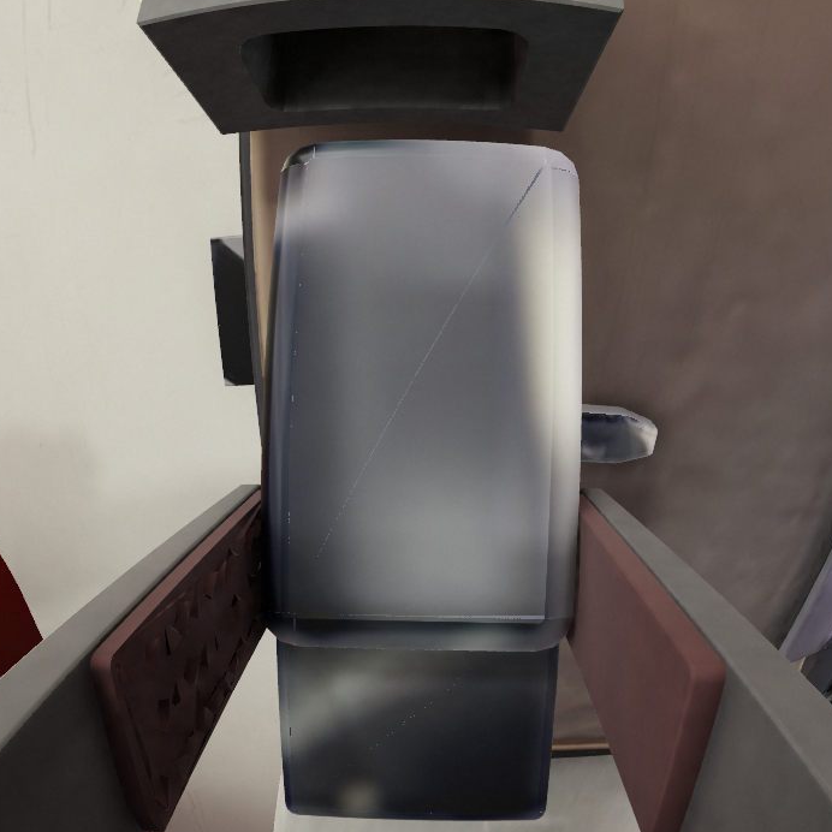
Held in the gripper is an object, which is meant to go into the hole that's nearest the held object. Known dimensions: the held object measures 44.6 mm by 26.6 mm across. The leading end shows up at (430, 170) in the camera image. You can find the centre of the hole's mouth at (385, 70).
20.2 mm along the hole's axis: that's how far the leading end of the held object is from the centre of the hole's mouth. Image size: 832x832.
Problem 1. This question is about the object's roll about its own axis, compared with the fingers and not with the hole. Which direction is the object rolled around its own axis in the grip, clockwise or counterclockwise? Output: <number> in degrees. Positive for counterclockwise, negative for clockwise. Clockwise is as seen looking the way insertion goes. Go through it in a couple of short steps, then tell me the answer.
Across its leading end, its midline runs from (306, 173) to (554, 178)
Square in the fingers, that would run from (306, 173) to (554, 178)
So it's rolled about 0°
Final answer: 0

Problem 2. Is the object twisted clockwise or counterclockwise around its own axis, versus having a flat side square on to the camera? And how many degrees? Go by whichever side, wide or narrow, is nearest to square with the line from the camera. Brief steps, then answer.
Across its leading end, its midline runs from (306, 173) to (554, 178)
Square to the camera, that would run from (306, 172) to (554, 179)
So it's rolled about 1° counterclockwise
Final answer: Counterclockwise, 1°

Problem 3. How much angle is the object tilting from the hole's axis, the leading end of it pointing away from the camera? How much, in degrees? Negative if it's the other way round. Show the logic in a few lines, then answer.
If it were straight, the object would be seen about 66° from end-on
It's seen about 60° from end-on
Its tail end leans 66 - 60 = 6° towards the camera, so its leading end points away from the camera
Final answer: 6

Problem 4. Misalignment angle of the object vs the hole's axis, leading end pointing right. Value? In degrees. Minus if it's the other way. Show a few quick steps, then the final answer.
Leading end at (430, 170)
50 mm back along its center line: (421, 467)
If it were straight, that would be at (423, 467)
The difference has a component of 3.3 px left
At about 6.47 px/mm, that's 3.3 / 6.47 = 0.5 mm
Its tail end leans asin(0.5 / 50) = 1° that way, so its leading end points right
Final answer: 1

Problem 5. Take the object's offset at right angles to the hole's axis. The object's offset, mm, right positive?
8.1 mm

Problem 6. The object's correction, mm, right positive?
-8.1 mm

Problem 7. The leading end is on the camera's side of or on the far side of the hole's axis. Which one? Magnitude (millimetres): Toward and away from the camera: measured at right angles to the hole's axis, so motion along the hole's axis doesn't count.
Far side, 0.4 mm

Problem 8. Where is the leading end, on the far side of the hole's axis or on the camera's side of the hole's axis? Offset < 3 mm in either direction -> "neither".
neither
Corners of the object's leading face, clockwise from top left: (292, 138), (568, 143), (543, 207), (318, 202)
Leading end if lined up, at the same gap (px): (380, 168)
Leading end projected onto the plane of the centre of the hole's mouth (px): (433, 73)
